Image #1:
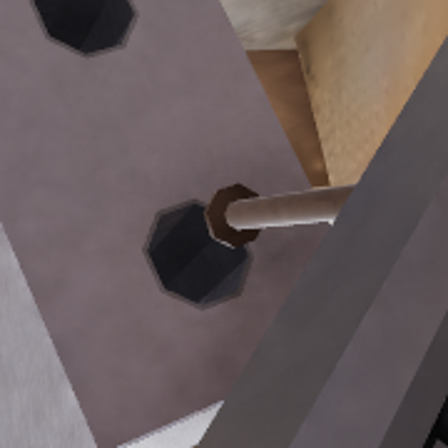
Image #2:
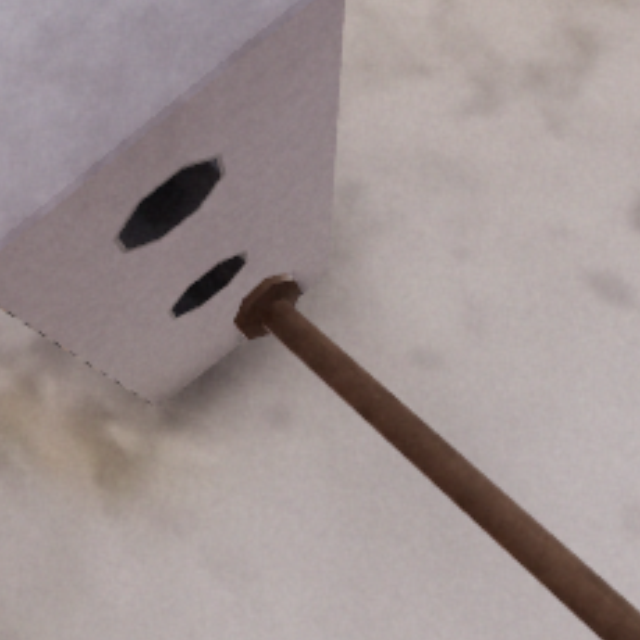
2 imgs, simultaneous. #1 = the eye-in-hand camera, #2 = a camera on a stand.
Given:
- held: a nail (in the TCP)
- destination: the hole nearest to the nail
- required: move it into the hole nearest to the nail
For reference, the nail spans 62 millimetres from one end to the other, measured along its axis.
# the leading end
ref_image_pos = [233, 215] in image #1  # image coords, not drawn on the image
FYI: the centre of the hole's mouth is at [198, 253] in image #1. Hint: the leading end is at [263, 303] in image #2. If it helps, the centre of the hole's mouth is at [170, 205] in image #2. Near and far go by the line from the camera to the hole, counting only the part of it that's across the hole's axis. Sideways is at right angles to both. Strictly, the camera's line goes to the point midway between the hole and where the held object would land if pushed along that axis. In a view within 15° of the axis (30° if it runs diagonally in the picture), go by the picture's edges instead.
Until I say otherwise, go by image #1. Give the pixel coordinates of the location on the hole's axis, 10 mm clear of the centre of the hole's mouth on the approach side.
[231, 221]
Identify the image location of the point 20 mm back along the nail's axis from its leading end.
[320, 205]
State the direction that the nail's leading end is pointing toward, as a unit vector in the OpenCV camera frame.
[-0.44, 0.12, 0.89]
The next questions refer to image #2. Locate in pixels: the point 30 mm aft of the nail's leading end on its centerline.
[578, 588]
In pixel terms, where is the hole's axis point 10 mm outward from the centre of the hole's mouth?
[242, 289]
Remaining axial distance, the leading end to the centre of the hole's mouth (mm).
12.1 mm
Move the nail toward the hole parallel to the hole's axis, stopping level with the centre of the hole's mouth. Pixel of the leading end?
[176, 201]
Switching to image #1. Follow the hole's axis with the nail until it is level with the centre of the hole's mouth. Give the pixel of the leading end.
[193, 255]
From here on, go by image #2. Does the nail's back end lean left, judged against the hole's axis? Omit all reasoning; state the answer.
no
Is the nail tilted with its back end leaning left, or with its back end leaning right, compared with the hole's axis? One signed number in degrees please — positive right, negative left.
6
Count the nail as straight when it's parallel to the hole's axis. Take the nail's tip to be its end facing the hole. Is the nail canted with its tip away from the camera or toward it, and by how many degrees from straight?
Tip away from the camera, 17°
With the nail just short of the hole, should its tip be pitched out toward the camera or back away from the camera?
Out toward the camera
